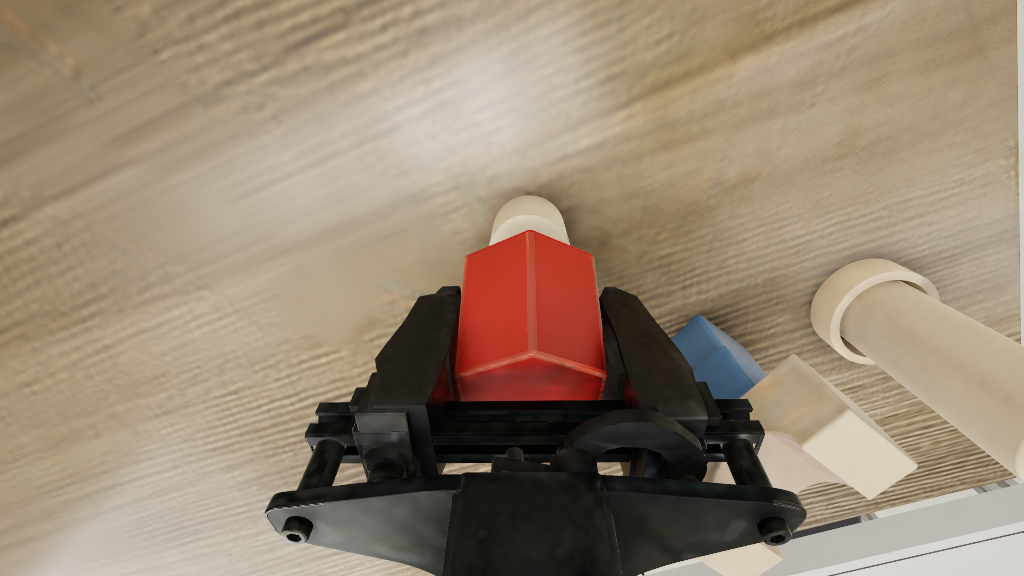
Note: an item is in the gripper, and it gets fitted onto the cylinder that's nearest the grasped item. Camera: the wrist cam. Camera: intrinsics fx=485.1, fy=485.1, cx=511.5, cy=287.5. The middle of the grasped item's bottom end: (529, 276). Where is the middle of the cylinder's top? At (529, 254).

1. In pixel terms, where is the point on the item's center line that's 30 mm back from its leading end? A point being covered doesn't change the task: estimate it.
(530, 362)
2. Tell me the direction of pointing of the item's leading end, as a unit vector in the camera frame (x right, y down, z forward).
[0.01, -0.80, 0.59]
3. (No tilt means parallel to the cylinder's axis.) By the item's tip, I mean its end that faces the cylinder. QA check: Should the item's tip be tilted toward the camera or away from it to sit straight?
The tip should be tilted 31° away from the camera.
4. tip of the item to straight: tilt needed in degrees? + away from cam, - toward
+31°
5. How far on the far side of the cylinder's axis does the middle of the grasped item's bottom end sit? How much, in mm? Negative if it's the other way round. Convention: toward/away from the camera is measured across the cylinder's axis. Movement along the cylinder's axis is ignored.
2
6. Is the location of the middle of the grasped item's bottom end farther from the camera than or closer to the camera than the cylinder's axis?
Farther
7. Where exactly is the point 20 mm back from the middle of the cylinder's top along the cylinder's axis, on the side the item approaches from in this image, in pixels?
(529, 276)
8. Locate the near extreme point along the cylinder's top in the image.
(528, 213)
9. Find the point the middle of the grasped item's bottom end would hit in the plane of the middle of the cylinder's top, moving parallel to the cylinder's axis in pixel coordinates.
(528, 259)
